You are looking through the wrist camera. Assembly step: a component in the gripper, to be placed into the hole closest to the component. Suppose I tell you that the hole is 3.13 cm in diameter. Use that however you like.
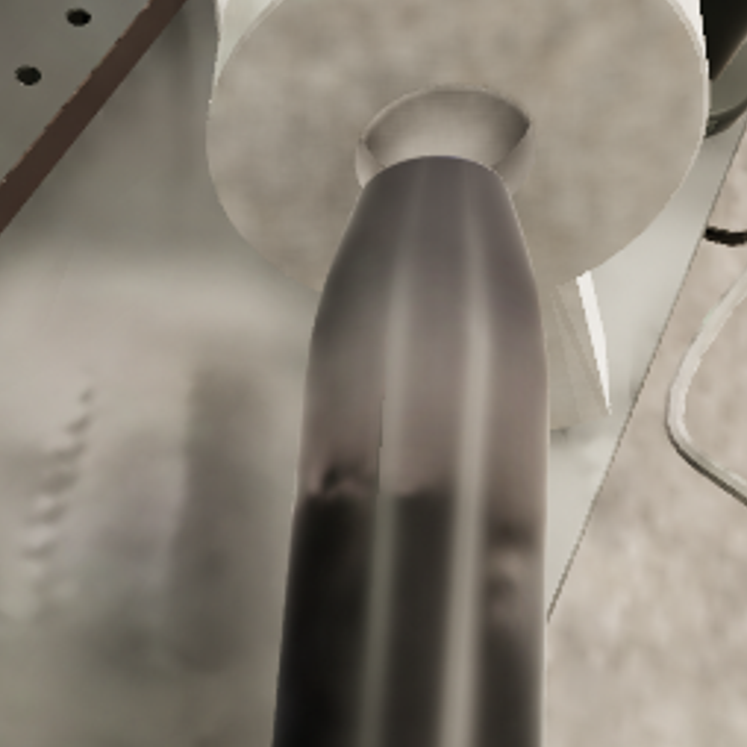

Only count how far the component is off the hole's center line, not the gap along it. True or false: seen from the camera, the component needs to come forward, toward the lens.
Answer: False

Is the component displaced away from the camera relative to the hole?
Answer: No

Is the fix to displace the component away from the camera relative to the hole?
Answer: Yes

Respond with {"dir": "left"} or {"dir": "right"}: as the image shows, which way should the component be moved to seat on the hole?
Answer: {"dir": "right"}

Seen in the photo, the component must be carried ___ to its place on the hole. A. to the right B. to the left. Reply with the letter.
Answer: A

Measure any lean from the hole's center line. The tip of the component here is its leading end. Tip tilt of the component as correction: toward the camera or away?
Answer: As correction, the tip should be tilted 10° away from the camera.

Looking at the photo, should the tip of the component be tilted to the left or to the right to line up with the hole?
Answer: To the left.
